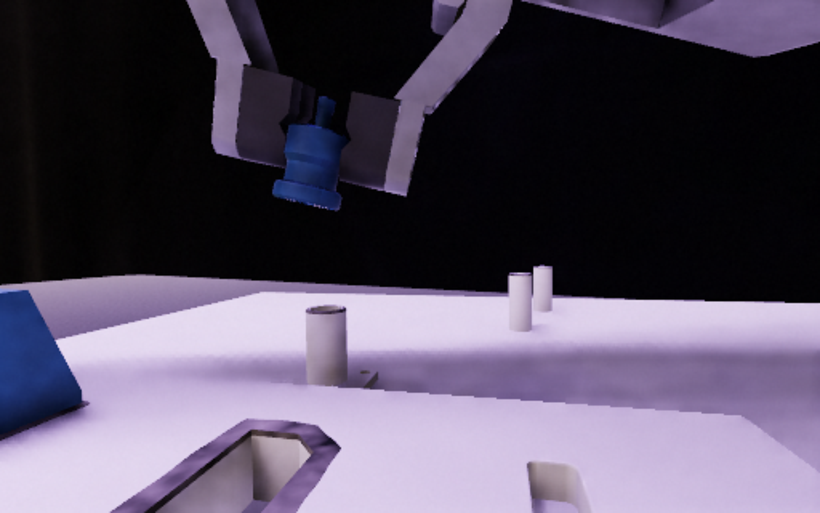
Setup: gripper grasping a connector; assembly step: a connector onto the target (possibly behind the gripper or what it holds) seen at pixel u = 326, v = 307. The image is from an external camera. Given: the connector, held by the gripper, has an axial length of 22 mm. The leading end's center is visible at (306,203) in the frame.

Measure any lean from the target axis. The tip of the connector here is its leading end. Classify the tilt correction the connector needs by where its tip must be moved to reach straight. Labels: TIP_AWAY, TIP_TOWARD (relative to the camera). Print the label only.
TIP_TOWARD

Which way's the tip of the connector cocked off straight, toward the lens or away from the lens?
Away

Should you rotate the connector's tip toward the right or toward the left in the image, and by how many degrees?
Toward the right, 12.5°

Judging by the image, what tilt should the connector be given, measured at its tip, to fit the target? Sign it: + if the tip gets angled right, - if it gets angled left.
12.5°

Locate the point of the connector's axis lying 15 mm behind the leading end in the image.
(320,131)

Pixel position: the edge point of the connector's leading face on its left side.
(271,195)

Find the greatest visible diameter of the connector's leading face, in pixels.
69 px

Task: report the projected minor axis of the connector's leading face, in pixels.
1 px

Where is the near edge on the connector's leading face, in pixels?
(304,202)

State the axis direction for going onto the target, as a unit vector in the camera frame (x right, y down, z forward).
[0.01, 1.00, 0.04]

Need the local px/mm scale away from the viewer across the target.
0.8

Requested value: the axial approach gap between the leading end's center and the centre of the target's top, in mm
22 mm

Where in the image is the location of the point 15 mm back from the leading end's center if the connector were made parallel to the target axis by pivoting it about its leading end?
(304,130)

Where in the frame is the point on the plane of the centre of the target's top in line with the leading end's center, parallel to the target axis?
(308,306)

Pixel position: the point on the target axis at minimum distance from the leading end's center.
(324,202)
